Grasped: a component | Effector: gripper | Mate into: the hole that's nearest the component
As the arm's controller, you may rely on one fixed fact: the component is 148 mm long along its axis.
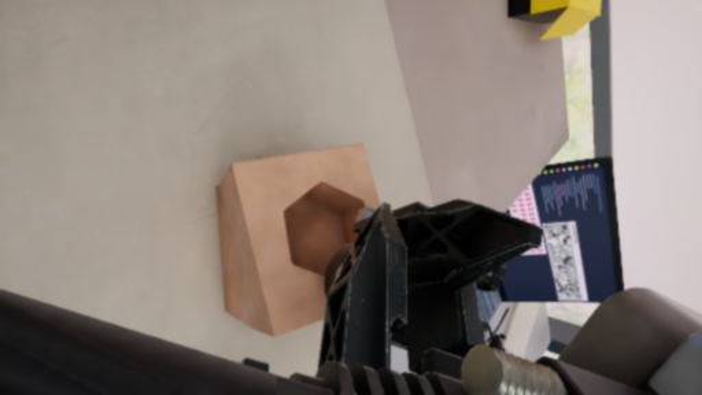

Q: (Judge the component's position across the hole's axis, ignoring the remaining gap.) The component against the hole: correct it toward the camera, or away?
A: toward the camera
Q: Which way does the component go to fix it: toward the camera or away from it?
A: Toward the camera, 13 mm.
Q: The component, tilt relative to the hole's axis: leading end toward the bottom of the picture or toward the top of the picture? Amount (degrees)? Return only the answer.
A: 0.8 degrees down
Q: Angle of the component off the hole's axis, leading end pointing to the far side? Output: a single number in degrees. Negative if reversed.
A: -0.1
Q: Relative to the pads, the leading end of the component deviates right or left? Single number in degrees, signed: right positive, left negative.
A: -0.2
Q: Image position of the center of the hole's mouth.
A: (330, 230)
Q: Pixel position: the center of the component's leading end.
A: (361, 283)
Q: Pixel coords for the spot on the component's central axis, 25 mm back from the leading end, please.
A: (381, 281)
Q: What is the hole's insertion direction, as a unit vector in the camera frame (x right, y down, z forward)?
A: [-0.42, 0.20, 0.88]
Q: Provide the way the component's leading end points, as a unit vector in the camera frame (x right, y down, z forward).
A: [-0.42, 0.22, 0.88]
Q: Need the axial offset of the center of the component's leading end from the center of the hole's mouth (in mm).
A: 3
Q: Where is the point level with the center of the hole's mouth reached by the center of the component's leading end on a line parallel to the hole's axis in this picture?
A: (359, 283)
